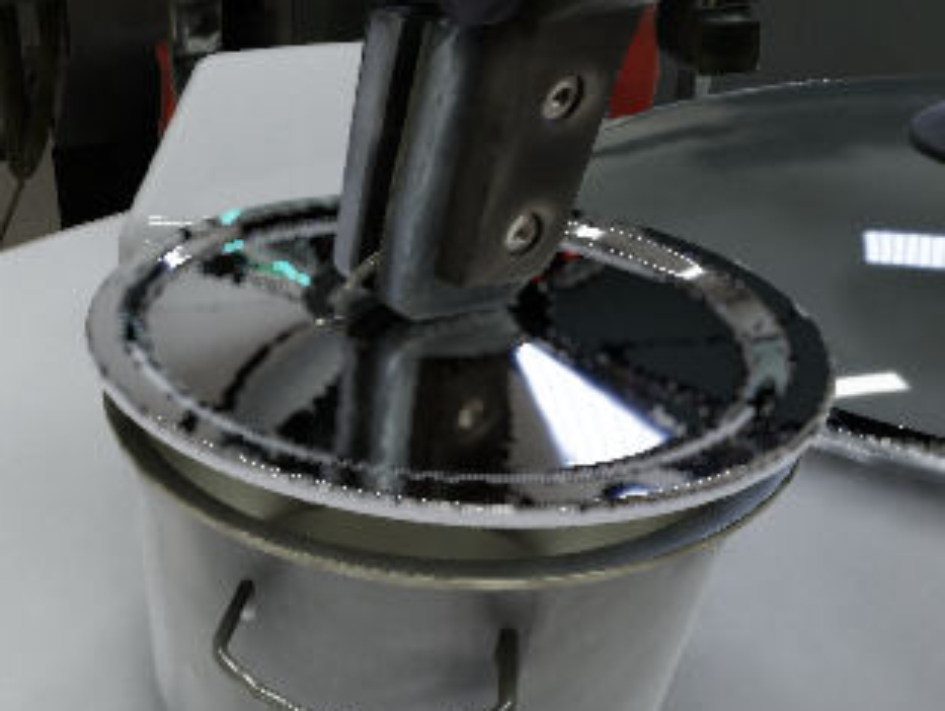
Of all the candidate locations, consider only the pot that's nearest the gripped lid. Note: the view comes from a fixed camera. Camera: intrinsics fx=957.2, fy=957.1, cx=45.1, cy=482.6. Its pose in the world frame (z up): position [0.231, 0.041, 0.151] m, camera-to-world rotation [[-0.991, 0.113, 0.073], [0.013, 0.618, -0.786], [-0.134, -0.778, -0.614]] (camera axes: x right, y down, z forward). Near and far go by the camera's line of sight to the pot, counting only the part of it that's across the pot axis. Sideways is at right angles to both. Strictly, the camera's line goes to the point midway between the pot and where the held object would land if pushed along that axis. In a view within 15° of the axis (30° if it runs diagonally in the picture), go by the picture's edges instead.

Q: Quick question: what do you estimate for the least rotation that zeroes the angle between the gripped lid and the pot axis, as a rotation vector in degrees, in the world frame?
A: [-3, 3, 0]
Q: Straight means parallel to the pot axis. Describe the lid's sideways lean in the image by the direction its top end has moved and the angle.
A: Right, 2°
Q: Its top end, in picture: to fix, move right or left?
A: left
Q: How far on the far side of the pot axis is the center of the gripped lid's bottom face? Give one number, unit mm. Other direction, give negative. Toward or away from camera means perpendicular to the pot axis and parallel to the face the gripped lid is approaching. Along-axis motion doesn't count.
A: -0.4
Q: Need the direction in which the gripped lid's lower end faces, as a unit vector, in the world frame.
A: [0.06, 0.05, -1.00]
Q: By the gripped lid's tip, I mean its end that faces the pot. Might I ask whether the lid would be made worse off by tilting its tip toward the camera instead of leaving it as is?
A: Yes
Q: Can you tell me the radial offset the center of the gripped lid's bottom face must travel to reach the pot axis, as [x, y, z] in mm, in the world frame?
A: [-0.7, -0.2, 0.0]
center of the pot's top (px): (419, 356)
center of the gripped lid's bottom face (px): (419, 324)
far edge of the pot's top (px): (435, 220)
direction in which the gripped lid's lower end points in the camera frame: [0.08, 0.81, 0.58]
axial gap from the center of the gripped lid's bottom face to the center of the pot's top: 5.8 mm
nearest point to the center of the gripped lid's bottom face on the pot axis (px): (423, 323)
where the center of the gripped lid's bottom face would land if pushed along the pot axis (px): (415, 357)
